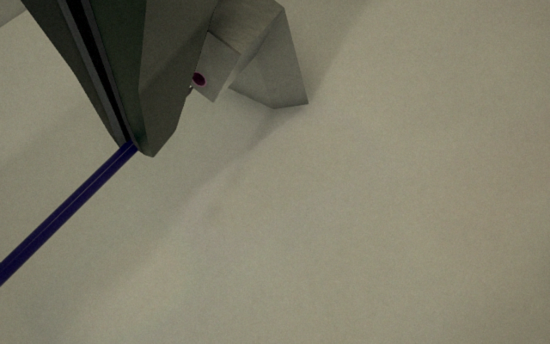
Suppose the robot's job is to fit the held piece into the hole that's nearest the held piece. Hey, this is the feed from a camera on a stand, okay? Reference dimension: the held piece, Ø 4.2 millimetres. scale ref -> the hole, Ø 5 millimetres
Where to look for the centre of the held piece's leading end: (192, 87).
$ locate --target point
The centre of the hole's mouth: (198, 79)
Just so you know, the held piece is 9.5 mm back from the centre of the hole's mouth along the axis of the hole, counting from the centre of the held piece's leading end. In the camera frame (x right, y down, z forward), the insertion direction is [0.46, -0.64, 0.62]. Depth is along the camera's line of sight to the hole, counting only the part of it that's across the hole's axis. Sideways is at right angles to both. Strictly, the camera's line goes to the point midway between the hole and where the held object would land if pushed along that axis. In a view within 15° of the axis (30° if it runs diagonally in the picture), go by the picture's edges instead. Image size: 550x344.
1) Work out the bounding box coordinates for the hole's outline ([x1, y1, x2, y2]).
[191, 72, 205, 85]

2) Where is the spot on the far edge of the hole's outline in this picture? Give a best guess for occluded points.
(195, 82)

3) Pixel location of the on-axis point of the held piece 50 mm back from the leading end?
(83, 193)

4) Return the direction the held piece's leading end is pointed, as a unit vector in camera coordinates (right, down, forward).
[0.49, -0.63, 0.60]

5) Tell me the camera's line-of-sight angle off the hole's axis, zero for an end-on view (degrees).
50°

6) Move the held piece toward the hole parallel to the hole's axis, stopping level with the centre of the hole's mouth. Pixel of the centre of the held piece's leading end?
(208, 70)

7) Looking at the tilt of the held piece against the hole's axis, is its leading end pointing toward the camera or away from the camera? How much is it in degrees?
Toward, 1°

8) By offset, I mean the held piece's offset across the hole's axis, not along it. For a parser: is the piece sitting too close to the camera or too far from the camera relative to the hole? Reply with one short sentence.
It is too close to the camera.

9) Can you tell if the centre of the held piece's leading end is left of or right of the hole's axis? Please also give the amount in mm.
0 mm

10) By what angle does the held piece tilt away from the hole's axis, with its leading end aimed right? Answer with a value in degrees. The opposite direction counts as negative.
2

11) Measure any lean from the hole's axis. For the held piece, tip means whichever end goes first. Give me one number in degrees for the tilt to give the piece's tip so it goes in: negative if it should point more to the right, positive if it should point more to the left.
+2°
